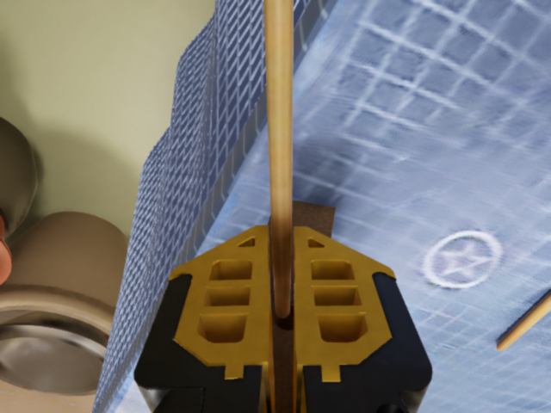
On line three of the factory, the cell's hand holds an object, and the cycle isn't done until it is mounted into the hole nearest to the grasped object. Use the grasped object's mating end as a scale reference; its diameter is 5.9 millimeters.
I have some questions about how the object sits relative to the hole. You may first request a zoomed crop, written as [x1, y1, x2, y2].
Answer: [220, 250, 330, 360]
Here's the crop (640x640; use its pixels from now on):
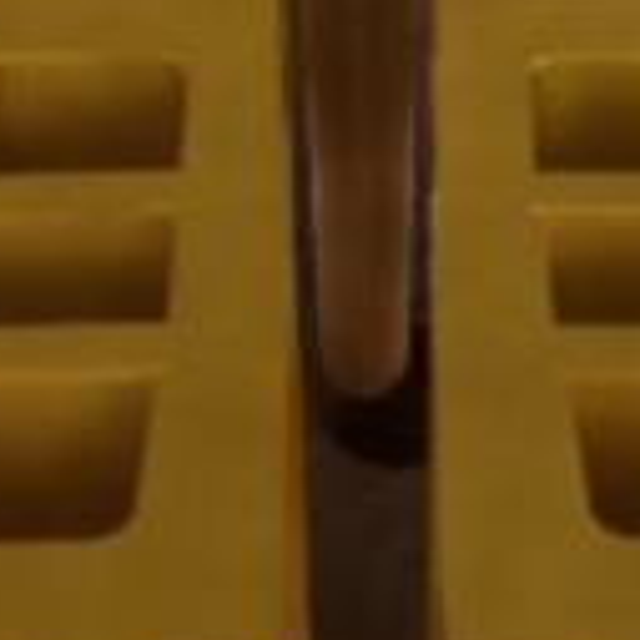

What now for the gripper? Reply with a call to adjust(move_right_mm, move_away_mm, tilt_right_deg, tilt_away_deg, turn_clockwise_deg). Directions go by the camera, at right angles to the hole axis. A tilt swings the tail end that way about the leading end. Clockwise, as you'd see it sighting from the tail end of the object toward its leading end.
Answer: adjust(1.9, 0.5, 5, -9, 0)

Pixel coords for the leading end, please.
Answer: (364, 381)

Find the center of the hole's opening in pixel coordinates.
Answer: (395, 393)

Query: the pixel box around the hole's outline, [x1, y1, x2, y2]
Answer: [312, 321, 479, 467]

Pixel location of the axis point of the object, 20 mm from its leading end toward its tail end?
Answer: (361, 138)

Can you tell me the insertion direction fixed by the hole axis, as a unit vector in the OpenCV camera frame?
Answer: [-0.05, 0.68, 0.73]

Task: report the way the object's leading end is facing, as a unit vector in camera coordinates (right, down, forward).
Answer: [0.02, 0.79, 0.61]

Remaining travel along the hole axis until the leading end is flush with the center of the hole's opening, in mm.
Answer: 2 mm

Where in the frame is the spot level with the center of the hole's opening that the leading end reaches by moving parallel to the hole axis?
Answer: (363, 396)

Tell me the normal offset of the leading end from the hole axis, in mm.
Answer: 2 mm
